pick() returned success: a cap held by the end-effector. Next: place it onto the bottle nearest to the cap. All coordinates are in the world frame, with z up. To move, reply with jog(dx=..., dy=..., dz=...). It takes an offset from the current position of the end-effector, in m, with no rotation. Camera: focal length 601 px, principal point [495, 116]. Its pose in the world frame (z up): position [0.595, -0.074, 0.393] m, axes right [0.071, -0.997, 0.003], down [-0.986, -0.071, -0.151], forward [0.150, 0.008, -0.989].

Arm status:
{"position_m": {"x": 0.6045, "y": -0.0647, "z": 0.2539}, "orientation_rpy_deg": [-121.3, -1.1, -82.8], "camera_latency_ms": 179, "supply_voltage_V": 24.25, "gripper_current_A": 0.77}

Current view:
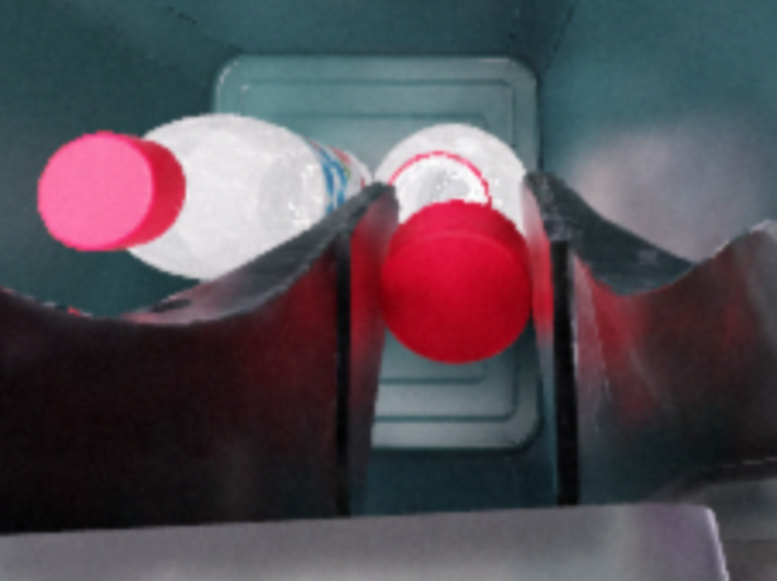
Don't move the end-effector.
jog(dx=0.0000, dy=0.0000, dz=0.0000)
